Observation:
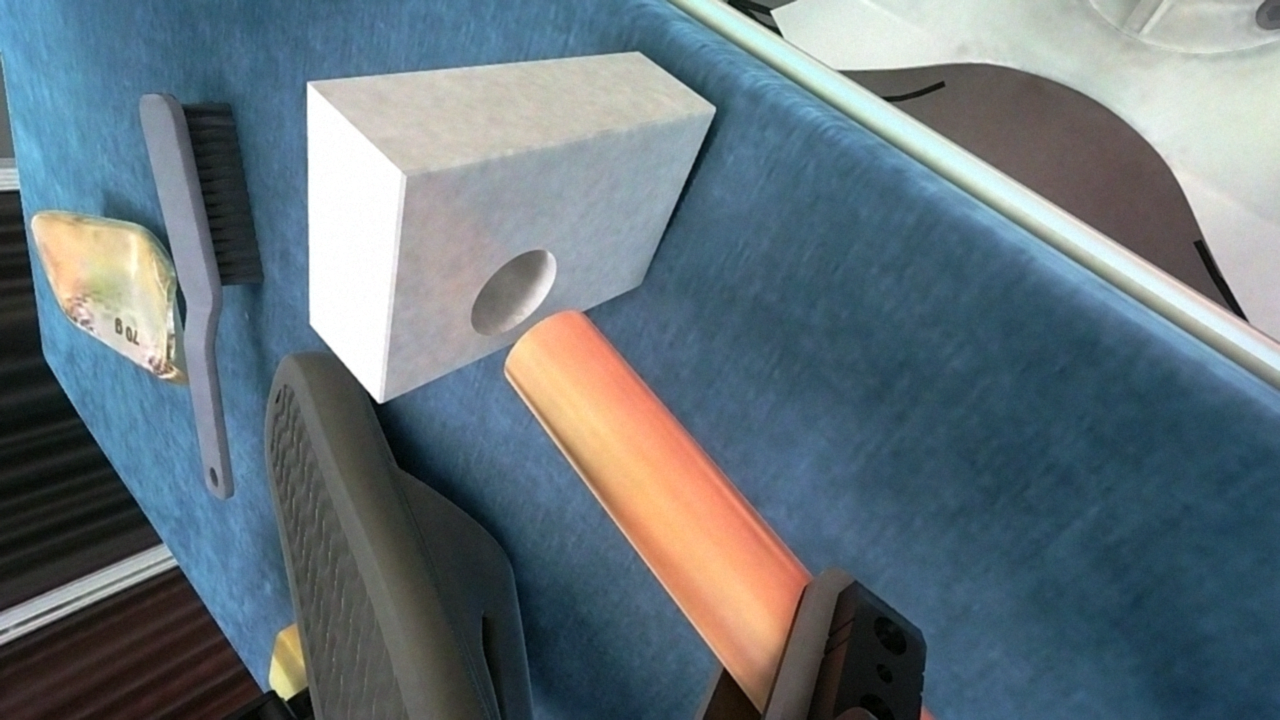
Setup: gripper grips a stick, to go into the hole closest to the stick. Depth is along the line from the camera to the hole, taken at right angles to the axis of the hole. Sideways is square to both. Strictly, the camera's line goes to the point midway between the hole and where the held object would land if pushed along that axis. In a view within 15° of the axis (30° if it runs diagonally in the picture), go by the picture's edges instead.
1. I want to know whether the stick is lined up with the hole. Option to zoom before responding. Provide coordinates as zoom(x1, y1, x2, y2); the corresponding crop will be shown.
zoom(370, 120, 880, 630)
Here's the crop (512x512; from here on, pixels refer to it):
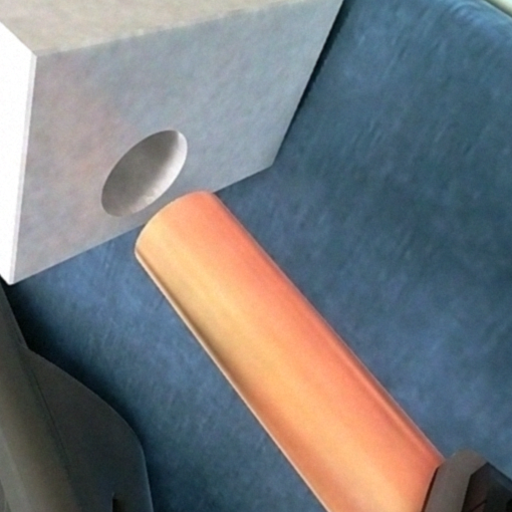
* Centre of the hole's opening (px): (145, 174)
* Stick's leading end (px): (176, 226)
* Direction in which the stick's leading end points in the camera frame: [-0.61, -0.70, 0.36]
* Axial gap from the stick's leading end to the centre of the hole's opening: 11 mm
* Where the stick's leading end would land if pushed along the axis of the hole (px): (147, 198)
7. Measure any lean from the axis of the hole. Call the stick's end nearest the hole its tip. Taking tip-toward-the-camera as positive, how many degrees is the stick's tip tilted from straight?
-2 degrees
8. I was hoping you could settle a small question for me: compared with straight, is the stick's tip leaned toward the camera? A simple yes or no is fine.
No
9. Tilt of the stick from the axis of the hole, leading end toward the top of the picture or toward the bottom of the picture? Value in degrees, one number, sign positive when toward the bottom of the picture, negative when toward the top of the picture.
-6
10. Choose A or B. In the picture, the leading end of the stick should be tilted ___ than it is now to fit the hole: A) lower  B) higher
A
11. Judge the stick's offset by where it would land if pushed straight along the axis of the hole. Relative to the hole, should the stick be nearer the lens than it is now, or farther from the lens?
Nearer
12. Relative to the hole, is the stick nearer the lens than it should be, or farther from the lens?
Farther
